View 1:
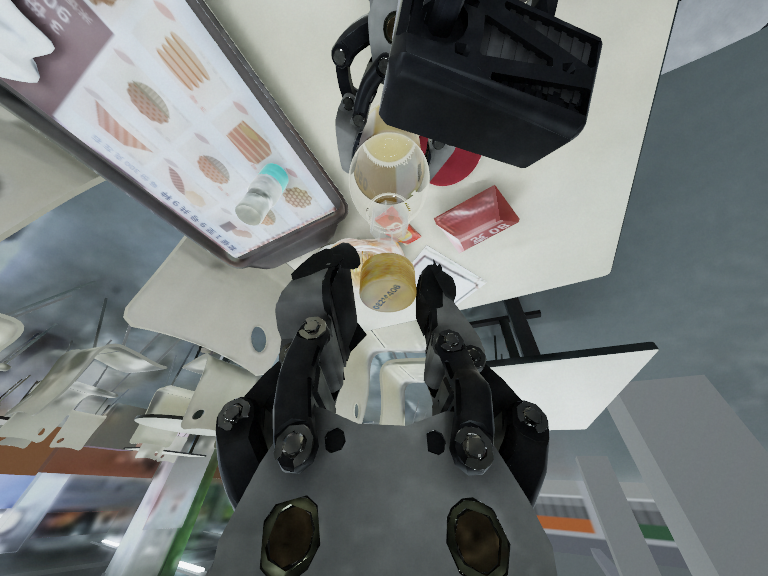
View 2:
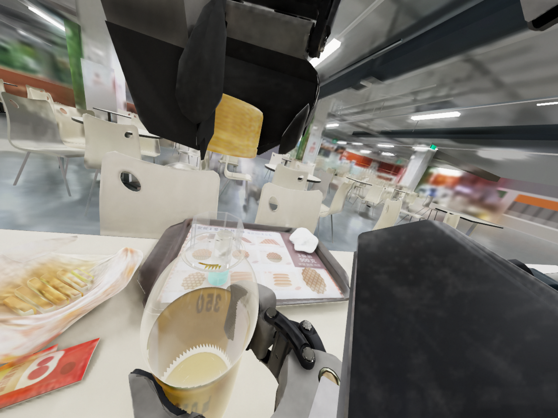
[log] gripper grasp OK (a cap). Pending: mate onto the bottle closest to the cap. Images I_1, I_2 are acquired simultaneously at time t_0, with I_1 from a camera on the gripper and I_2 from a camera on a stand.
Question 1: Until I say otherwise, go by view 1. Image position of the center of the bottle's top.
x=388, y=229

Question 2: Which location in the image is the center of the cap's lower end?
x=387, y=272

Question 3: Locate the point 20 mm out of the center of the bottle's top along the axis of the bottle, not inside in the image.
x=388, y=251

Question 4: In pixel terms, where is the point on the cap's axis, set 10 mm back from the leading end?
x=387, y=286

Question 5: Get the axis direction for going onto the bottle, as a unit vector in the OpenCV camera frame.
[0.03, -0.76, 0.65]

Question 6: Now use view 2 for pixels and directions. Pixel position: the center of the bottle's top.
x=219, y=221

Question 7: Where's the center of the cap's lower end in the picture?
x=220, y=148

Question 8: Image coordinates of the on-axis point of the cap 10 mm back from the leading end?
x=223, y=121

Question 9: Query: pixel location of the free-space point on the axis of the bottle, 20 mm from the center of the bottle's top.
x=225, y=181

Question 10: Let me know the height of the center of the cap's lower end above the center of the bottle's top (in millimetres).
32.5

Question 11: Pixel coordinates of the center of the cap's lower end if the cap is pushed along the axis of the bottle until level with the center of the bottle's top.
x=211, y=218

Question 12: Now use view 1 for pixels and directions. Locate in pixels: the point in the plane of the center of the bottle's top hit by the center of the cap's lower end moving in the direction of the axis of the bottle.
x=388, y=235

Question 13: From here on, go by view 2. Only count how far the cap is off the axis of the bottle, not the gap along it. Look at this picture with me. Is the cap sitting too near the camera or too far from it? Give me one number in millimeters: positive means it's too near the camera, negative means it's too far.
-2.3 mm

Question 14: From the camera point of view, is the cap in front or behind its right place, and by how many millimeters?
Behind, 2.3 mm

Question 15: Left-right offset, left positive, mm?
3.8 mm

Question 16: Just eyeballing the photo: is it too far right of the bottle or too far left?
It's too far left.

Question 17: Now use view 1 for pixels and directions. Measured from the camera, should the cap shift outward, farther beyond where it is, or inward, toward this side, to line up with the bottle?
Inward

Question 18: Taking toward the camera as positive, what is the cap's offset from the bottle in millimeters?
-4.4 mm
